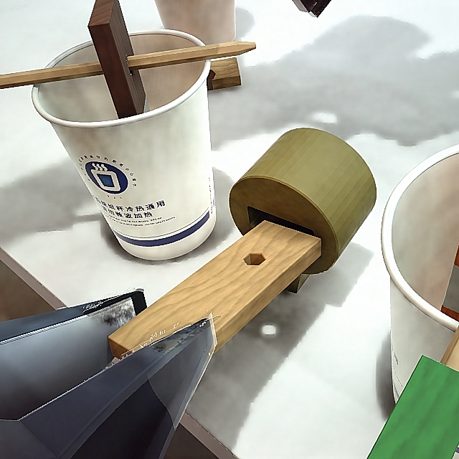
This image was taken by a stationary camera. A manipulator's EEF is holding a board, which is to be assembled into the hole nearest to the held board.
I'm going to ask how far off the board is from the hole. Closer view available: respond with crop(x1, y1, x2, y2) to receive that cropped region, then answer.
crop(100, 120, 380, 400)
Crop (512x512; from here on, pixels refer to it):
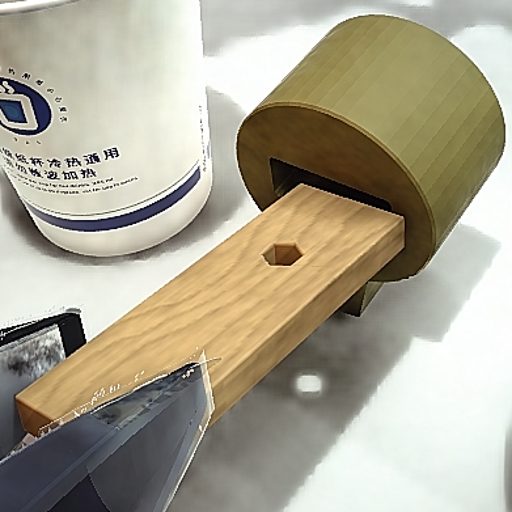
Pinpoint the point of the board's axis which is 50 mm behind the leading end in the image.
(195, 343)
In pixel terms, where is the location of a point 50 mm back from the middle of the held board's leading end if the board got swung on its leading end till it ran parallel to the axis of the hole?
(212, 389)
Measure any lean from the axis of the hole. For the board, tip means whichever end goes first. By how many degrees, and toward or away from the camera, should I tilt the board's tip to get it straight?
10 degrees, toward the camera.
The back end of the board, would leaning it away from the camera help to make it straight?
Yes
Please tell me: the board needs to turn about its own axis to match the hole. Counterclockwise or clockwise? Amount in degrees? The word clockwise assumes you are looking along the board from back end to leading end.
Clockwise, 6 degrees
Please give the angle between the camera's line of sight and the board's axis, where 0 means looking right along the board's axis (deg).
46 degrees
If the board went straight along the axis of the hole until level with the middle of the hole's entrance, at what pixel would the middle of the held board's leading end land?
(355, 209)
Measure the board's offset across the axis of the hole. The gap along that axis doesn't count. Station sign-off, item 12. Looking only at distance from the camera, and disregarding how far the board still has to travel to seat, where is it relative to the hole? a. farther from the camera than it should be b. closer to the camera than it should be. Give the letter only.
b
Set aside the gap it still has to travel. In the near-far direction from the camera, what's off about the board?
It's too near the camera.
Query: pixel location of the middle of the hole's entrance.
(329, 198)
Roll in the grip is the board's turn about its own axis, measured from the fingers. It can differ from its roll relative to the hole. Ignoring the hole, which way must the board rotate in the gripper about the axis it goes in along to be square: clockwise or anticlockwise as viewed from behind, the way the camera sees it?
anticlockwise
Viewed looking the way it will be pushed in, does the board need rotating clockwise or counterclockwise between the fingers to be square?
counterclockwise
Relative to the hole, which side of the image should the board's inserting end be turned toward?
Left
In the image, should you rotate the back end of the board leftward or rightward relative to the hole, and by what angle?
Rightward, 9°
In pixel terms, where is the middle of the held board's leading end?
(351, 213)
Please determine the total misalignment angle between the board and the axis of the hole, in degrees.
13 degrees
